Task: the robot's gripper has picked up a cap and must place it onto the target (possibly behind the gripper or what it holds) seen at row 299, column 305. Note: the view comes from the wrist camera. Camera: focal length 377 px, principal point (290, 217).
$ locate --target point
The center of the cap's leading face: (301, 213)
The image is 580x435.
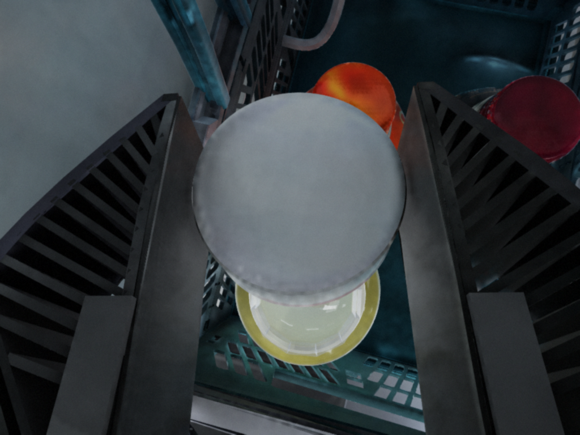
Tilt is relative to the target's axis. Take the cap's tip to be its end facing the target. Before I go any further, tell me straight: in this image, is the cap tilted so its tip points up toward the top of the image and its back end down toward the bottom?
No
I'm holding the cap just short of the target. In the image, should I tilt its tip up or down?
Up
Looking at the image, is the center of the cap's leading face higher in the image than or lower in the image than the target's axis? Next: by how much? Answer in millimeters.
higher, 22.9 mm
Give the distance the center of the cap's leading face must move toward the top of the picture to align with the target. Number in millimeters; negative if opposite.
-22.9
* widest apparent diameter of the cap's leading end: 185 px
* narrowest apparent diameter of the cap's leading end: 173 px
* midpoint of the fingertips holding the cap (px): (299, 134)
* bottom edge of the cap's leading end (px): (300, 308)
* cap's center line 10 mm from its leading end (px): (299, 195)
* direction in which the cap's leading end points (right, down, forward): [0.06, 0.35, 0.94]
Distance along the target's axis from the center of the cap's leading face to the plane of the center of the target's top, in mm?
Hard to tell from nearly end-on: probably 31 to 44 mm. A look from the side would settle it.
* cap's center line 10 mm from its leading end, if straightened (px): (298, 208)
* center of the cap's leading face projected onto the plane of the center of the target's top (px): (305, 224)
